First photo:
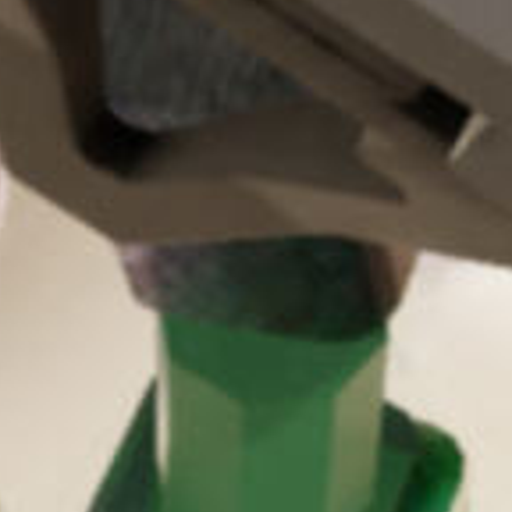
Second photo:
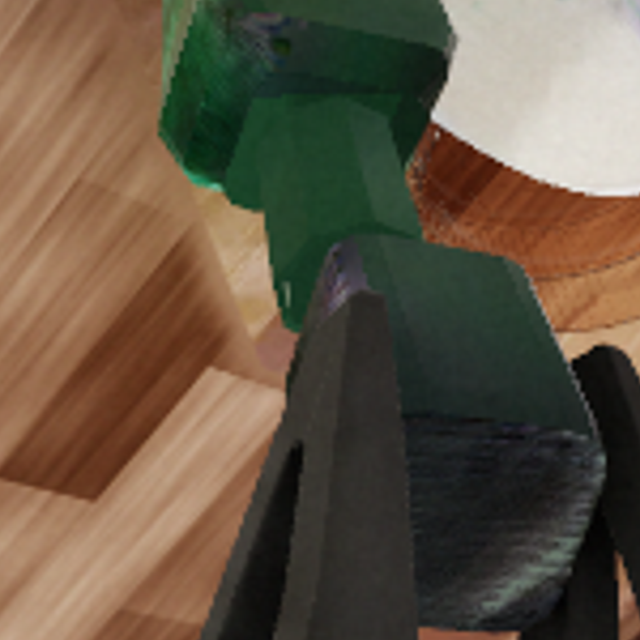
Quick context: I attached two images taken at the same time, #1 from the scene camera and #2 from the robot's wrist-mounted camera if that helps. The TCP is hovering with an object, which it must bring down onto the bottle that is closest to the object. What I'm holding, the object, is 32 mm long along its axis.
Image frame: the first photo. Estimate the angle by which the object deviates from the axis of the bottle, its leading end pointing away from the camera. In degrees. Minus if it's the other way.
2
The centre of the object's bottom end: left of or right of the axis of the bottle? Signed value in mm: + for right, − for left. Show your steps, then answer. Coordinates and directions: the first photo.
Leading end at (292, 205), bottle at (273, 310)
Gap along the axis ≈ 9.4 mm
Pushed straight on, it lands at (288, 264)
Its miss has a component of 13.1 px right
Scale that way ≈ 9.94 px/mm
Offset = 13.1 / 9.94 = 1.3 mm
Final answer: 1.3
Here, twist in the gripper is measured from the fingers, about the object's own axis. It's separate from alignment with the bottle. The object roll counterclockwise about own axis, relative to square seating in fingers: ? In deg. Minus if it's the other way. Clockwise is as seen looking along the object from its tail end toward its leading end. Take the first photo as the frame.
5
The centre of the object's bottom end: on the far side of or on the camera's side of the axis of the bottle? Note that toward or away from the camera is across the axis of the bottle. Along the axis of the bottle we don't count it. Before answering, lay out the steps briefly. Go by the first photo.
The first photo: leading end at (292, 205), bottle at (273, 310)
The second photo: leading end at (409, 338), bottle at (355, 285)
Let g be the gap along the axis, d the offset away from the first photo's camera, and s the offset to the right in the first photo
s ≈ 1.3 mm
In the first photo it looks 10.5 mm out along the axis: 0.61 g + 0.79 d = 10.5
In the second photo it looks 5.7 mm across the axis (right is positive): 0.98 d - 0.19 s = 5.7
Solving: g = 9.4 mm, d = 6.1 mm
Final answer: far side
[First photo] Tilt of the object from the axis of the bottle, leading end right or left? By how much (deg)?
right, 13 degrees
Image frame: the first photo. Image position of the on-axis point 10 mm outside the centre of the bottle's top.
(276, 248)
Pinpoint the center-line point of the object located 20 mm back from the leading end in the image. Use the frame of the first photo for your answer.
(252, 76)
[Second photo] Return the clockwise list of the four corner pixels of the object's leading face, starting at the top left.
(333, 225), (542, 263), (479, 442), (273, 415)
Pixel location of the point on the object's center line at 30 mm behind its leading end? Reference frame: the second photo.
(459, 511)
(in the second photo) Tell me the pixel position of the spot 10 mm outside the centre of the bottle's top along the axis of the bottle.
(367, 341)
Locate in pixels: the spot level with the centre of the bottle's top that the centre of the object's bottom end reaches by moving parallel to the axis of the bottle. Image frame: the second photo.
(395, 286)
